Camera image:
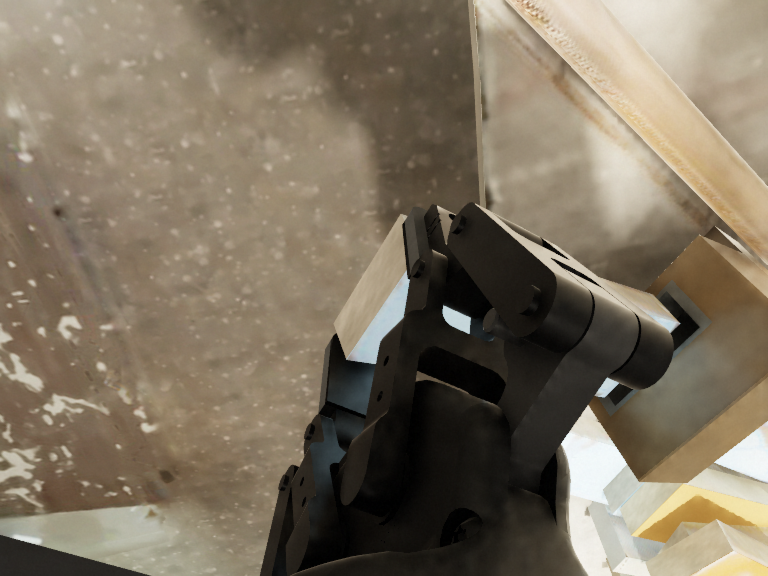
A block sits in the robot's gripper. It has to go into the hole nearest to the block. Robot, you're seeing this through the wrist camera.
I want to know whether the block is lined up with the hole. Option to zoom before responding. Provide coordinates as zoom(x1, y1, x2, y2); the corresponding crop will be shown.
zoom(298, 106, 768, 576)
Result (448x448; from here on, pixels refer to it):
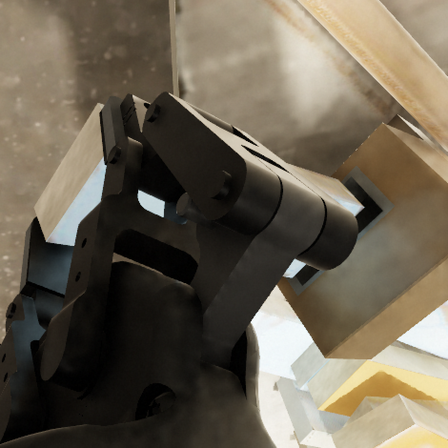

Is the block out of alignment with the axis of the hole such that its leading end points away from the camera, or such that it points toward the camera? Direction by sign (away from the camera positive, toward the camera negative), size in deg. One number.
0.9

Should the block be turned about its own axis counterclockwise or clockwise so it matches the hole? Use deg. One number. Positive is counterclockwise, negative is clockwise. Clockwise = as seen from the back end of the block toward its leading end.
-1.0

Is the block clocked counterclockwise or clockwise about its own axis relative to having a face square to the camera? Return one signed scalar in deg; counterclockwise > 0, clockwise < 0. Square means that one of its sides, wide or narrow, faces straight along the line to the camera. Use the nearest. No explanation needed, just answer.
-34.9

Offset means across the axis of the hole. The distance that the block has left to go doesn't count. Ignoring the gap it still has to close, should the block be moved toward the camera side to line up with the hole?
Yes

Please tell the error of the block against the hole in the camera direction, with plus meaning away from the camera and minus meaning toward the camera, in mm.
+4 mm
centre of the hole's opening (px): (326, 232)
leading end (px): (315, 229)
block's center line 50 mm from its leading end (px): (248, 214)
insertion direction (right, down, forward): [0.83, 0.18, 0.53]
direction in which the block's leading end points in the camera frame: [0.82, 0.19, 0.55]
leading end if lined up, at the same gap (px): (322, 231)
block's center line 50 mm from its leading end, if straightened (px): (246, 214)
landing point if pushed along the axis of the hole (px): (318, 230)
